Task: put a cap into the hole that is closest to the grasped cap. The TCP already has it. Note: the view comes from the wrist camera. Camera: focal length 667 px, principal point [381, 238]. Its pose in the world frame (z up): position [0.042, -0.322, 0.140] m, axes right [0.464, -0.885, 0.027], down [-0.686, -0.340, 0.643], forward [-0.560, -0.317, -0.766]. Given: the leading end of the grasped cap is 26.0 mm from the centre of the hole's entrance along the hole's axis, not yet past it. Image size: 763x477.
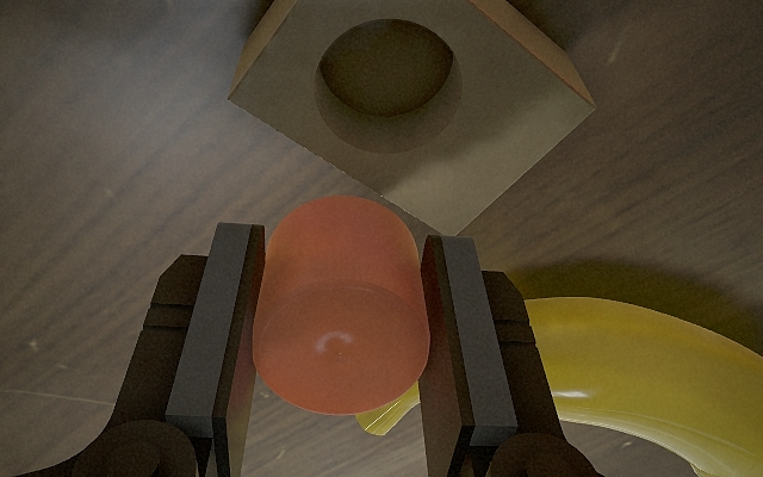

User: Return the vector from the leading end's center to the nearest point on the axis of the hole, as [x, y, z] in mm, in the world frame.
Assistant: [22.1, 1.4, 0.0]
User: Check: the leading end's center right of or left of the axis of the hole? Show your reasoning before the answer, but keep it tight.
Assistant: Leading end at [342, 263], hole at [388, 91]
Gap along the axis ≈ 26.0 mm
Pushed straight in, it lands at [344, 179]
Its miss has a component of 44.9 px left
Scale that way ≈ 5.01 px/mm
Offset = 44.9 / 5.01 = 9.0 mm
Final answer: Left
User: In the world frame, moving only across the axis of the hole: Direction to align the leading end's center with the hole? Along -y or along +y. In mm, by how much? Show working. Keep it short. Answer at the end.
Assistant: Move right ≈ 9.0 mm, along [0.46, -0.89, 0.00]
Move farther from the camera ≈ -20.3 mm, along [-0.89, -0.46, 0.00]
y: 9.0 × -0.89 + -20.3 × -0.46 = 1.3 mm
Final answer: +y, 1.3 mm
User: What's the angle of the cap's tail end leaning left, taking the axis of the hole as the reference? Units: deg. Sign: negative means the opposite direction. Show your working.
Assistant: Leading end at [342, 263]
20 mm back along its center line: [341, 332]
If it were straight, that would be at [340, 348]
The difference has a component of 1.9 px right
At about 6.46 px/mm, that's 1.9 / 6.46 = 0.3 mm
Its tail end leans asin(0.3 / 20) = 1° that way, so its leading end points left
Final answer: -1
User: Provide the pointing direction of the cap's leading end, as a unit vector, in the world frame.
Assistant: [-0.16, -0.07, -0.99]
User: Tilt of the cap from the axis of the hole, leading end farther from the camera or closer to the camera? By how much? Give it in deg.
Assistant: Farther, 10°
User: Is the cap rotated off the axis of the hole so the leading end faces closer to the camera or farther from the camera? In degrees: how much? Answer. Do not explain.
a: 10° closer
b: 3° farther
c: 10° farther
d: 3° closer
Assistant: c
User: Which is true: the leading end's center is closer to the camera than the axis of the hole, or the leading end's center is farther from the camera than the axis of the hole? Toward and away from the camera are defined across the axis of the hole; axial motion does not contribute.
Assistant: Farther
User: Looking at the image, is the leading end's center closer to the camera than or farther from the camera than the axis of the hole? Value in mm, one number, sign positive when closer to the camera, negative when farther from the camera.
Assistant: -20.3
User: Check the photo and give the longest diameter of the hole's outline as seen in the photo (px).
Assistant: 148 px
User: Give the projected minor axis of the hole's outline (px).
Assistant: 134 px
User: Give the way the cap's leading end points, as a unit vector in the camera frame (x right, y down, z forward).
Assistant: [-0.04, -0.50, 0.86]
